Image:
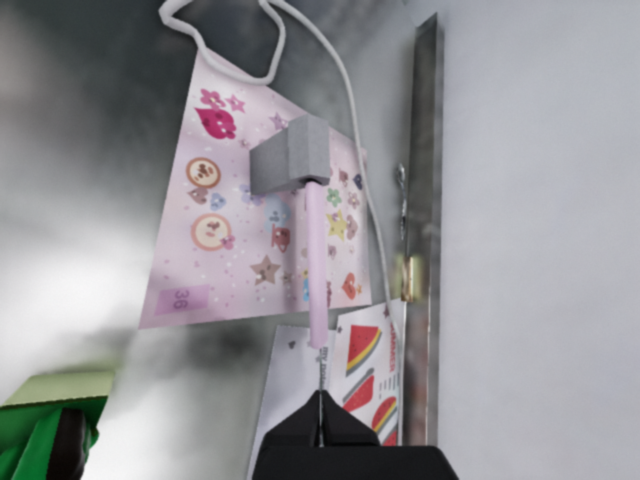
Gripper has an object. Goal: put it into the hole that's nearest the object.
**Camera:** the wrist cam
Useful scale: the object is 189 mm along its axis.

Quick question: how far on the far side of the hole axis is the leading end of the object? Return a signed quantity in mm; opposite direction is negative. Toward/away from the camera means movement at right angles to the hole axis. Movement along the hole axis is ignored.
-3
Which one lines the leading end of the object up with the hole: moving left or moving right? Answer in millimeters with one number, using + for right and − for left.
-3
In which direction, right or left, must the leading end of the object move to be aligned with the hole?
left
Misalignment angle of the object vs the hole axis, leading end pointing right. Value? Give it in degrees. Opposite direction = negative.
+1
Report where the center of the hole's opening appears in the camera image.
[310, 182]
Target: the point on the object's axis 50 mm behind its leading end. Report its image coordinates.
[316, 257]
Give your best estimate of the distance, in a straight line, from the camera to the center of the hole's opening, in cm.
14.5 cm
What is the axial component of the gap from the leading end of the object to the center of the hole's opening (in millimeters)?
2 mm
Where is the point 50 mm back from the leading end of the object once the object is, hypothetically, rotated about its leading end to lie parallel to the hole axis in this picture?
[317, 257]
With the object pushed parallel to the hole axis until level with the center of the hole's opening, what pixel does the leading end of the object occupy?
[314, 181]
